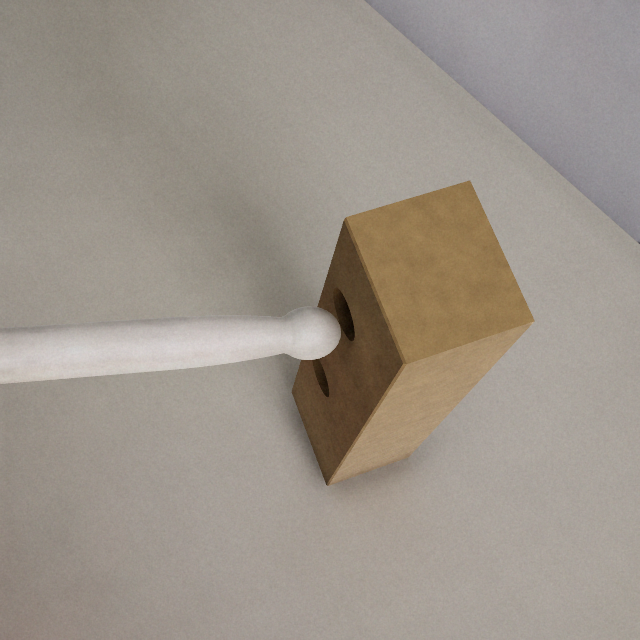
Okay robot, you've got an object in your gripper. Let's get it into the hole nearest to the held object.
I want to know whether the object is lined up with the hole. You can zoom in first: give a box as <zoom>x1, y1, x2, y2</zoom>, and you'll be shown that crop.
<zoom>180, 210, 400, 430</zoom>
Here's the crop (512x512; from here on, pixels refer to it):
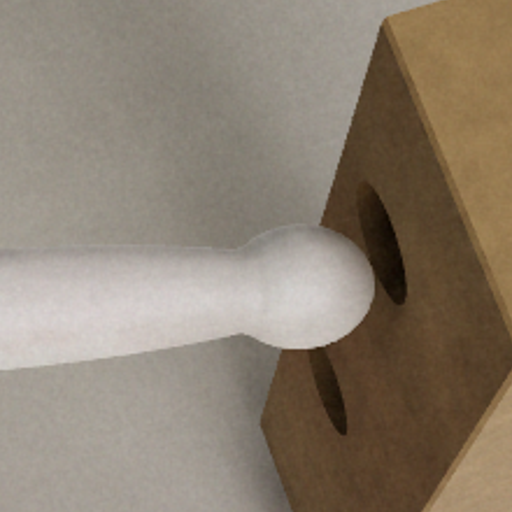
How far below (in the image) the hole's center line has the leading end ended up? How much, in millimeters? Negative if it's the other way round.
4.1
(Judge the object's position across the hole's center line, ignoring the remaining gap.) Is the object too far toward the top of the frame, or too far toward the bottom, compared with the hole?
Too far toward the bottom
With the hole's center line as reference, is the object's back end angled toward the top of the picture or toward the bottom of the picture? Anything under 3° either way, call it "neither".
up
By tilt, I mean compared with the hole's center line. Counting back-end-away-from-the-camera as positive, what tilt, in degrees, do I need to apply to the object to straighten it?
7.9 degrees
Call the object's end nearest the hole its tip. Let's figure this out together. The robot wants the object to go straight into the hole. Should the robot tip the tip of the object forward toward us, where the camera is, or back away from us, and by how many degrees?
Forward toward us, 7.9 degrees.
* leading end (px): [371, 281]
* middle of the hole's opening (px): [381, 242]
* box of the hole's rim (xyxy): [356, 179, 406, 305]
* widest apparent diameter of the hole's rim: 131 px
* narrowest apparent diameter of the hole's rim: 32 px
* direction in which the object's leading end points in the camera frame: [0.94, -0.06, 0.34]
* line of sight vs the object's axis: 69.2°
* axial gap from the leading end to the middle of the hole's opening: 1.8 mm
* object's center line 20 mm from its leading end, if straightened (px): [217, 331]
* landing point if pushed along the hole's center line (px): [385, 277]
